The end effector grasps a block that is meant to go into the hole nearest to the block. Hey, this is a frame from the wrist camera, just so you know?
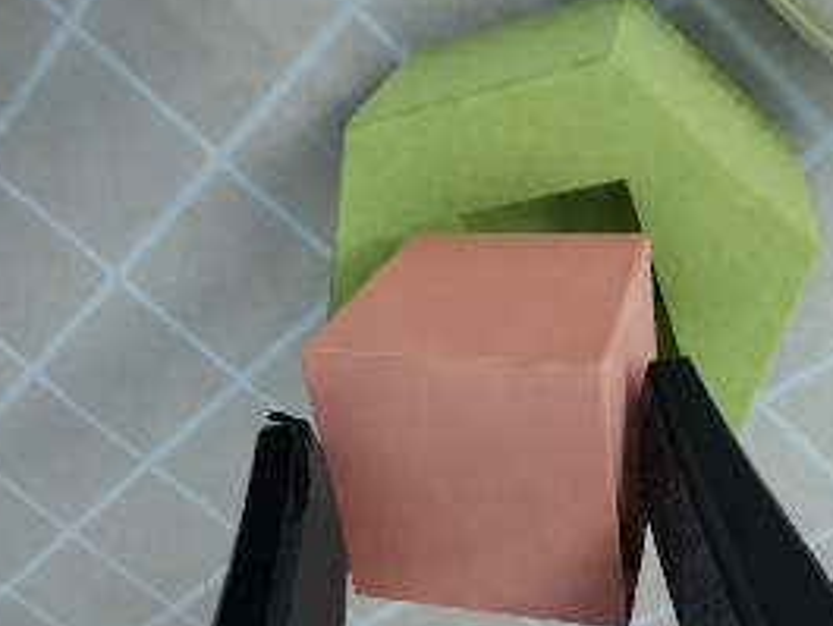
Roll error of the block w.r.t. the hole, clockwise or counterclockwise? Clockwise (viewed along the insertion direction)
Clockwise

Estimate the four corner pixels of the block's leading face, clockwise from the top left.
(414, 232), (649, 231), (664, 448), (447, 432)

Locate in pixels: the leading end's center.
(539, 340)

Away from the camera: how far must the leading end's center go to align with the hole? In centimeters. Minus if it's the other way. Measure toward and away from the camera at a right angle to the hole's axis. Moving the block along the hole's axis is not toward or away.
0.0

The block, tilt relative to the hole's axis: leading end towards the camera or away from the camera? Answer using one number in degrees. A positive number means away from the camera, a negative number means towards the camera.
6

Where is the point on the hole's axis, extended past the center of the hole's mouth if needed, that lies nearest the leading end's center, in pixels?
(537, 339)

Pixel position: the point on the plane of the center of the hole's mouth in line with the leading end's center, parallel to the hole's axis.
(549, 300)

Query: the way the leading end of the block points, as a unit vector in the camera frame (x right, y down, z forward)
[0.28, -0.35, 0.89]

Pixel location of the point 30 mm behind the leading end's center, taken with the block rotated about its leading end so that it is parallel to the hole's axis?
(499, 494)

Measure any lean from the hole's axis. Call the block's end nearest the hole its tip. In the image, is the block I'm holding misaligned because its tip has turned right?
Yes

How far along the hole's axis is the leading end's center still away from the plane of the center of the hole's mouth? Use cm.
1.0 cm

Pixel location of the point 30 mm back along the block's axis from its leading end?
(476, 467)

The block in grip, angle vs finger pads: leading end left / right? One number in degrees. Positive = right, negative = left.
22

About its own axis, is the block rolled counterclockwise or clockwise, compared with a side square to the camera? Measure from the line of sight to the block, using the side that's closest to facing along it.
Counterclockwise

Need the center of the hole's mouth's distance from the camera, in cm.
13.6 cm

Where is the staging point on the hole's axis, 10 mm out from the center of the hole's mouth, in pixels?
(538, 337)

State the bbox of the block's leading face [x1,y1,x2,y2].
[414, 231, 664, 448]
